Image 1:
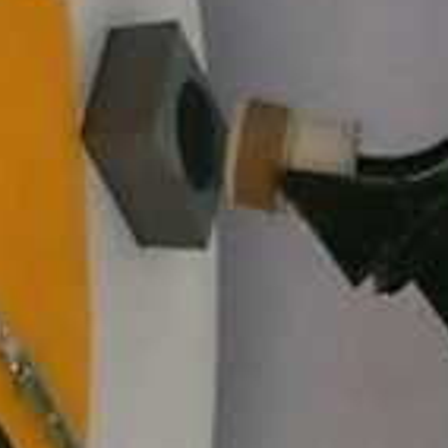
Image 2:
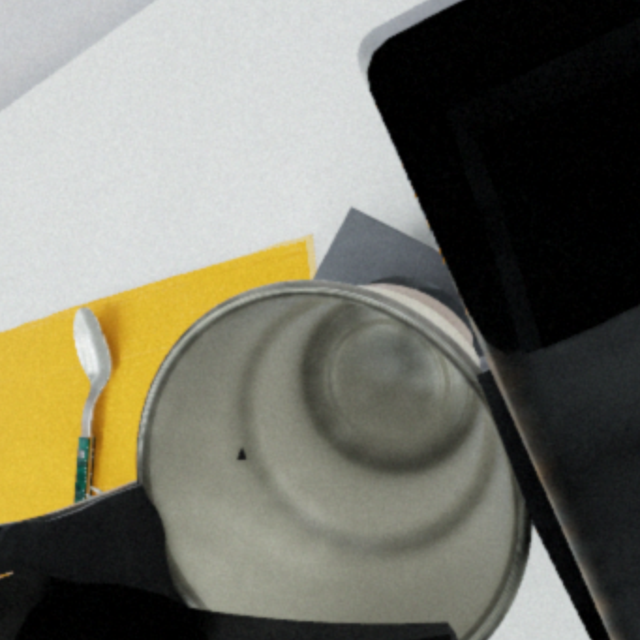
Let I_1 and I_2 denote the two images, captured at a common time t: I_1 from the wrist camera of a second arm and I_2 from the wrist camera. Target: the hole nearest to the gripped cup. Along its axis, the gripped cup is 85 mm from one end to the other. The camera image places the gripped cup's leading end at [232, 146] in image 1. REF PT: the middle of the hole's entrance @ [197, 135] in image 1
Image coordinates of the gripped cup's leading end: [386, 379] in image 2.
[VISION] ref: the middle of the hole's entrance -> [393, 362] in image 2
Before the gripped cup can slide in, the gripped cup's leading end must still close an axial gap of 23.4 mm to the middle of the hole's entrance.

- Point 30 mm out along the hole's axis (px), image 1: [237, 134]
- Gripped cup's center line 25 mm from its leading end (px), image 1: [268, 156]
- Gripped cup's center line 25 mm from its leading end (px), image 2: [372, 399]
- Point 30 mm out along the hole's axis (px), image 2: [359, 361]
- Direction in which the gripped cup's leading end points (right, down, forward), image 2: [0.28, -0.02, 0.96]
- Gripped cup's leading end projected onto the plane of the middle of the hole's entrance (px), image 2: [411, 378]
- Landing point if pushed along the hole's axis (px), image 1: [201, 147]
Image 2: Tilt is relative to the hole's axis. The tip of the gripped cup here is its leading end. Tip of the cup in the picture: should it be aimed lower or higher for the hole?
lower
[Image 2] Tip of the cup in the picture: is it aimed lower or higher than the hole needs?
higher
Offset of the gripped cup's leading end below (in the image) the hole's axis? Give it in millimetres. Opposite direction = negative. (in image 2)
6.4
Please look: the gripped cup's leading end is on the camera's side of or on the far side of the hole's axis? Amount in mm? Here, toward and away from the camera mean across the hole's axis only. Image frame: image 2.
7.3 mm to the camera's side
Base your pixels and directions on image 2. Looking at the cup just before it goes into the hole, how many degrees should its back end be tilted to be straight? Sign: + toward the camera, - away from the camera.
-14°
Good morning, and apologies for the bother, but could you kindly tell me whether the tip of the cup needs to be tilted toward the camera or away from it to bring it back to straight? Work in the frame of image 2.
Toward
